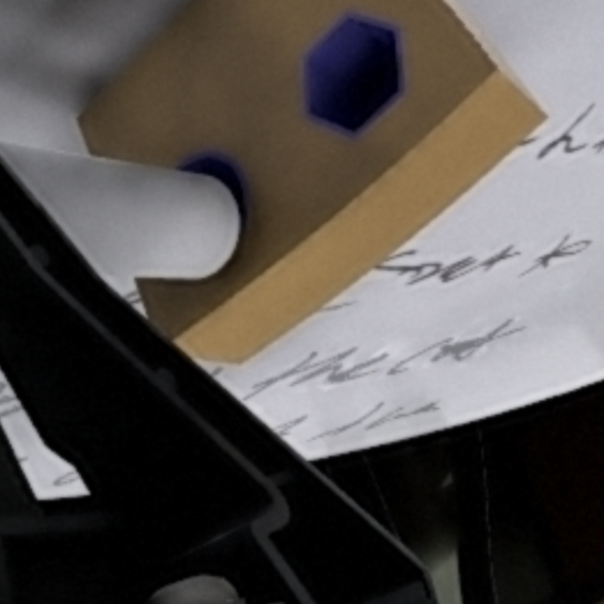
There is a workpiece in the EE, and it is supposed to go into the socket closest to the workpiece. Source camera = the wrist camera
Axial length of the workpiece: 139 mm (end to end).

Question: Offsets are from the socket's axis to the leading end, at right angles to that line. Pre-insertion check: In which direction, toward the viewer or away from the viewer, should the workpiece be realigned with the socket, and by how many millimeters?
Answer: Away from the viewer, 4 mm
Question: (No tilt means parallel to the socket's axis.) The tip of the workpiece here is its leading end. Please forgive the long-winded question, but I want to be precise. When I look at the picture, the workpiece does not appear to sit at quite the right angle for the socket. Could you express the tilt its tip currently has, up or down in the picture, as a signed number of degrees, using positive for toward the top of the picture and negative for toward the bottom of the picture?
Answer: +7°
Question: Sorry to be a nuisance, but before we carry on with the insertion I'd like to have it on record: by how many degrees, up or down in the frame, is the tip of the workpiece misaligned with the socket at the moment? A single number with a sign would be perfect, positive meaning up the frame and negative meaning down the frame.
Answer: +7°
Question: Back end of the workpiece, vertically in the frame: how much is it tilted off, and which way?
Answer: 7°, down
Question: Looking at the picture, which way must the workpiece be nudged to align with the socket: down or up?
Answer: Up
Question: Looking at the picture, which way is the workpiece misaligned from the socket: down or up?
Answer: Down
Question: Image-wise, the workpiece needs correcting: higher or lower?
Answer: Higher
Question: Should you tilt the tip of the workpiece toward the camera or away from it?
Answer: toward
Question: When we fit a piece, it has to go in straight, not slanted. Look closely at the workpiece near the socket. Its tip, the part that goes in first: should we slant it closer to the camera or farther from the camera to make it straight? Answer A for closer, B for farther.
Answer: A
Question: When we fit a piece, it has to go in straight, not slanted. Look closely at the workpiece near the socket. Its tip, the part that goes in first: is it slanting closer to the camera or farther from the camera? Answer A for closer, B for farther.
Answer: B
